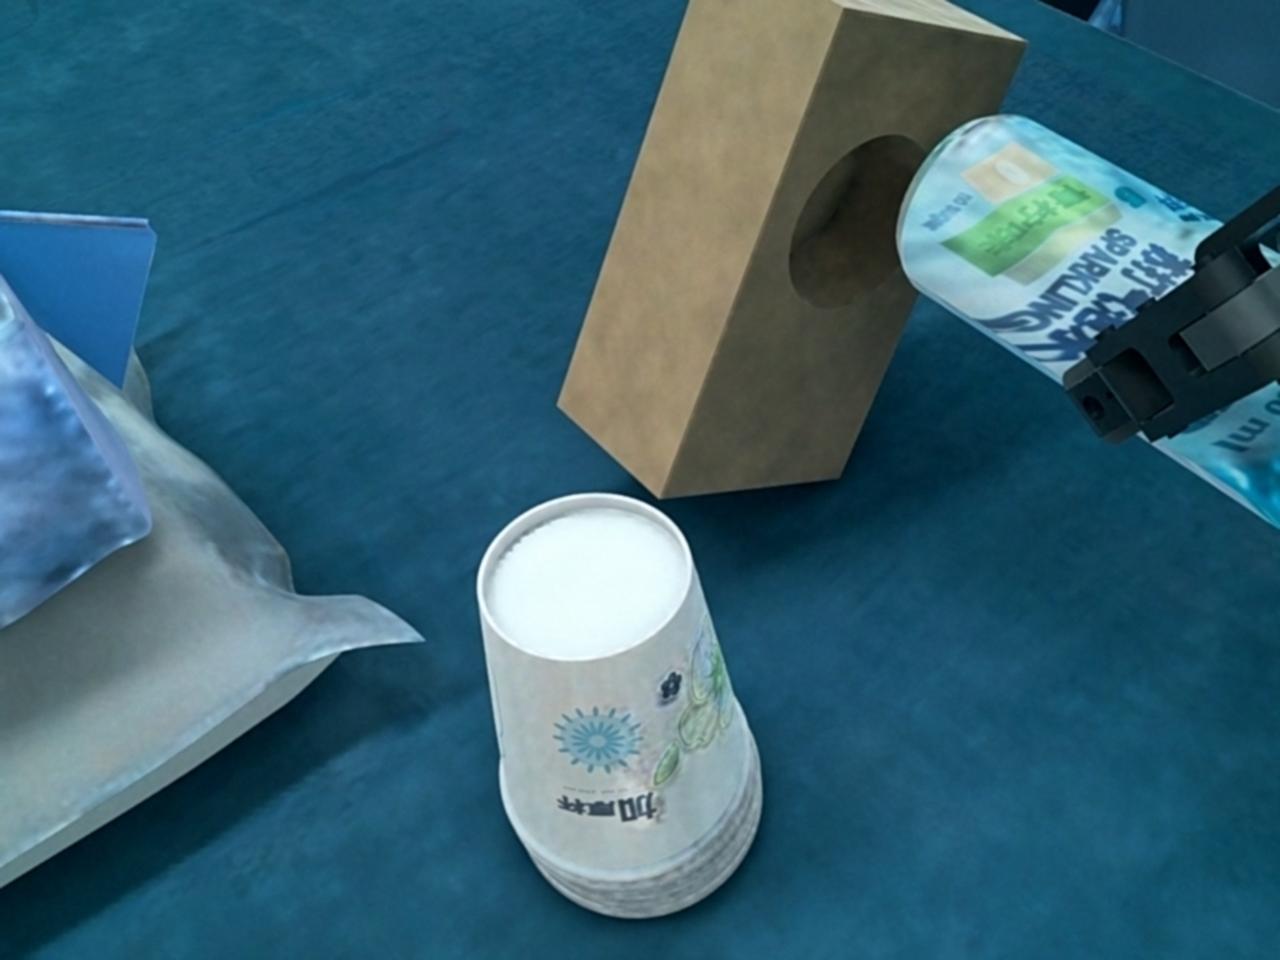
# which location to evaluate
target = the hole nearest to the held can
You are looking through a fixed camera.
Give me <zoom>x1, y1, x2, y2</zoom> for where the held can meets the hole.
<zoom>730, 0, 1250, 520</zoom>
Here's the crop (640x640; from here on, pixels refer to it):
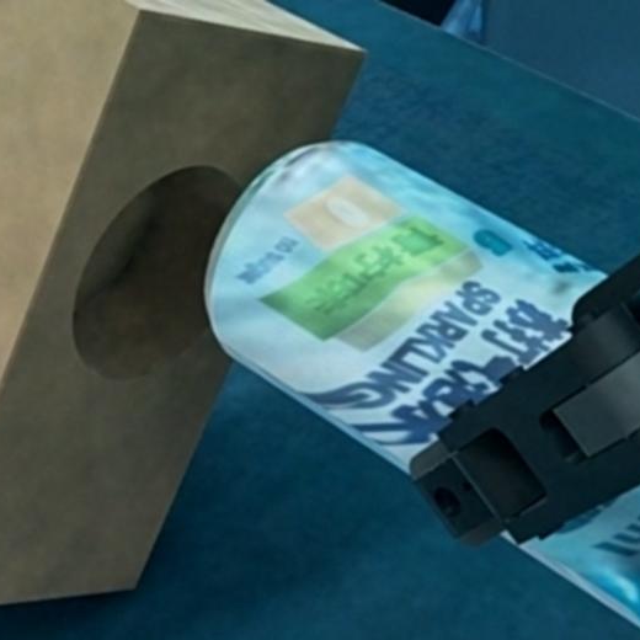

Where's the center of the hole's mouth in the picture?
(162,276)

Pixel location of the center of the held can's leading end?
(279,241)

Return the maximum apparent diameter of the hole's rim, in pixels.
240 px

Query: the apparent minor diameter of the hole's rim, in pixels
139 px

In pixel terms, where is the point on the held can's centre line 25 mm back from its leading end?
(361,290)

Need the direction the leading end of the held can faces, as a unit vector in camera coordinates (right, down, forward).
[-0.60, -0.54, 0.58]

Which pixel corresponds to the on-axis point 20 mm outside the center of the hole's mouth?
(221,314)

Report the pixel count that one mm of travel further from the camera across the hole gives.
2.5

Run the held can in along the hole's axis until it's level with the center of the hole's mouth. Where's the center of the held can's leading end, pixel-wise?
(218,205)

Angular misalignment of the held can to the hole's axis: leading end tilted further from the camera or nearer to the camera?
Nearer

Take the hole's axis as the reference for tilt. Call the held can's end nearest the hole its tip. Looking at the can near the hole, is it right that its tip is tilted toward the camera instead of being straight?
Yes

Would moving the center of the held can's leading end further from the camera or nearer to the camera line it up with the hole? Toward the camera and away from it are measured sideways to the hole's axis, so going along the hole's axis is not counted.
Nearer
